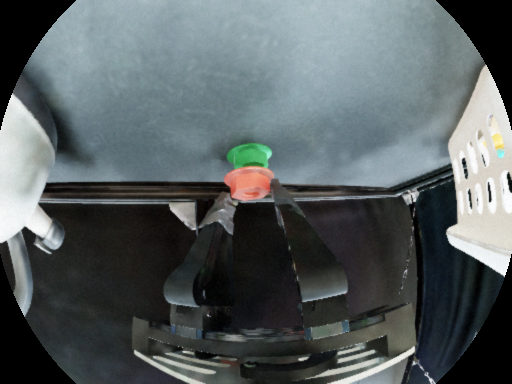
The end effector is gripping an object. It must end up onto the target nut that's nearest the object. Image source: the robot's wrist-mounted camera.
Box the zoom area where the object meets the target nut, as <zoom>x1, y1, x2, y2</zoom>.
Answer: <zoom>190, 110, 290, 210</zoom>
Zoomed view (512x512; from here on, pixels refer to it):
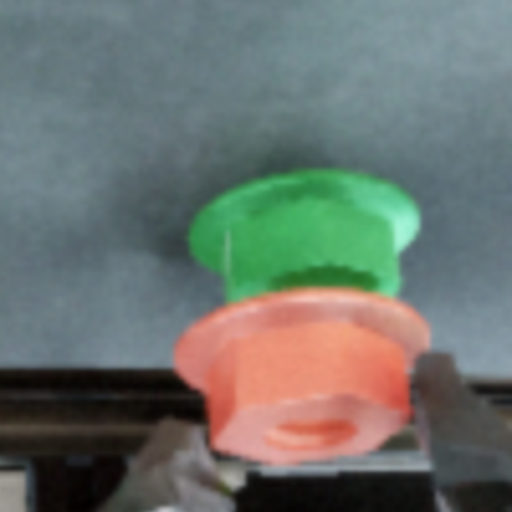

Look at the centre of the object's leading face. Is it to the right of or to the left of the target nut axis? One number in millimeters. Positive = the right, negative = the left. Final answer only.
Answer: -2.1

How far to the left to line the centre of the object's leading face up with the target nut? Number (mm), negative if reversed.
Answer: -2.1

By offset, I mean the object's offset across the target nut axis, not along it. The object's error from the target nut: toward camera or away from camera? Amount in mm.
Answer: Toward camera, 6.5 mm.

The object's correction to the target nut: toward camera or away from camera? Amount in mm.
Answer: Away from camera, 6.5 mm.

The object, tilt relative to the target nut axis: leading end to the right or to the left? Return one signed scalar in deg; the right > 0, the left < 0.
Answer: 0

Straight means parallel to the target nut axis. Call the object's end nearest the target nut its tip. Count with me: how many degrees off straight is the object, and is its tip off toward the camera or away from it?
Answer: 5 degrees, away from the camera.

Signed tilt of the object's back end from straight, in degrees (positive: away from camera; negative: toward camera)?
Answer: -5°
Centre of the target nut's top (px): [312, 305]
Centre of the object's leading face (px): [301, 345]
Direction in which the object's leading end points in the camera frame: [-0.11, -0.94, 0.33]
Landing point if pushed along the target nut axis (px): [295, 289]
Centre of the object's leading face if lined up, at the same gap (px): [318, 359]
